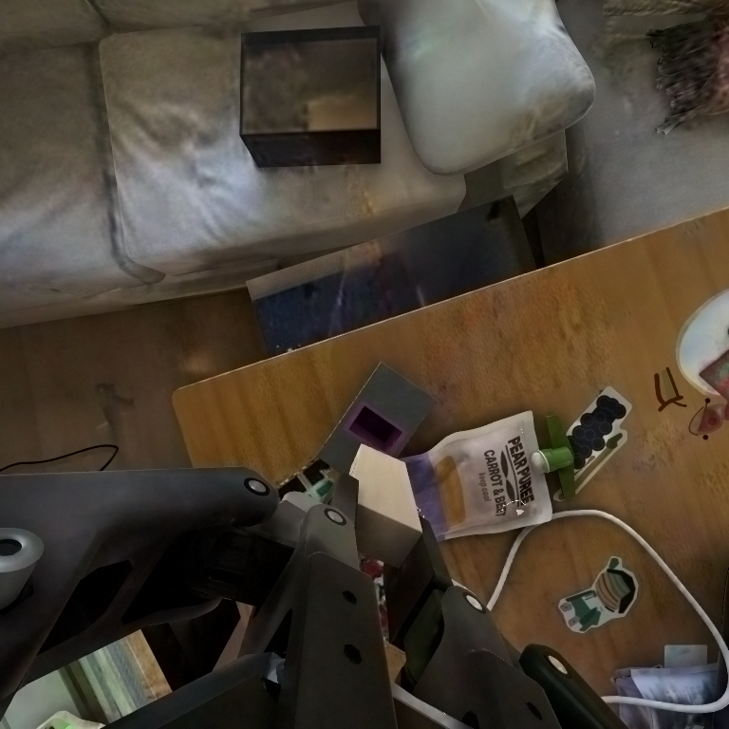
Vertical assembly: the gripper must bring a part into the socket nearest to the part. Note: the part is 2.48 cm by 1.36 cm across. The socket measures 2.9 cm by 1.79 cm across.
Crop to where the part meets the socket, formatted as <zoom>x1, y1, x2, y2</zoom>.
<zoom>280, 390, 460, 570</zoom>
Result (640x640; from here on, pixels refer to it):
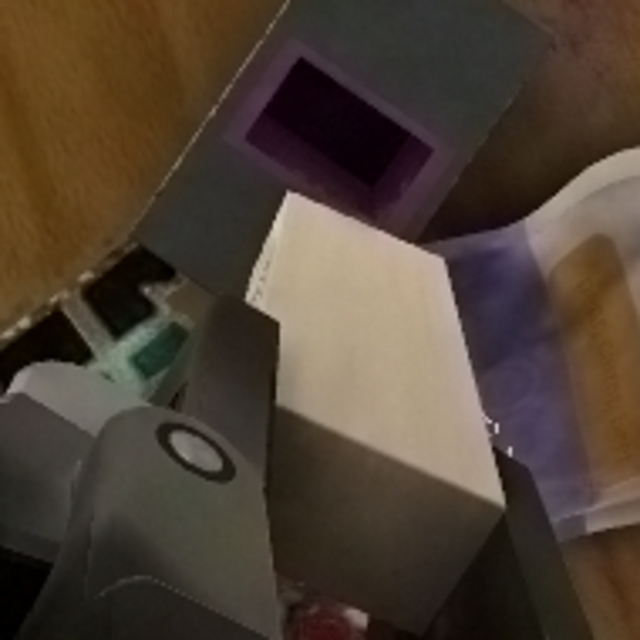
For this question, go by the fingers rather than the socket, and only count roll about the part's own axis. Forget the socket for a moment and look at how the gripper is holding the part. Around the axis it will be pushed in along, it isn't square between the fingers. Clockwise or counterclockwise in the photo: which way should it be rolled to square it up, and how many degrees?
clockwise, 7.5 degrees
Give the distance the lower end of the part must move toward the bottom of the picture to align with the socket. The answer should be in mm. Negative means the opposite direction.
-10.2
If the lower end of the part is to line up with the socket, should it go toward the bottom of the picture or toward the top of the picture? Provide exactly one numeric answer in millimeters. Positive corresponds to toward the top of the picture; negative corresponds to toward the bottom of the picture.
10.2
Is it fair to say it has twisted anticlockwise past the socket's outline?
Yes
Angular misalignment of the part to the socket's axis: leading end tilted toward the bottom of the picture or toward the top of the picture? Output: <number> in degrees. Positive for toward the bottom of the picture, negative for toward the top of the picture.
-0.3
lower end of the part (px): (348, 267)
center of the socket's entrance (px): (338, 144)
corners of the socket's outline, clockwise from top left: (299, 55), (434, 149), (377, 232), (242, 138)
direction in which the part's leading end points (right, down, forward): [0.04, -0.01, 1.00]
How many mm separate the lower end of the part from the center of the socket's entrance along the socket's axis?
Unclear from nearly end-on: about 36 to 60 mm. A look from the side would help.
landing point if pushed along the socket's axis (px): (346, 201)
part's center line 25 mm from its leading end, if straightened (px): (348, 324)
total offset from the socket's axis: 10.3 mm
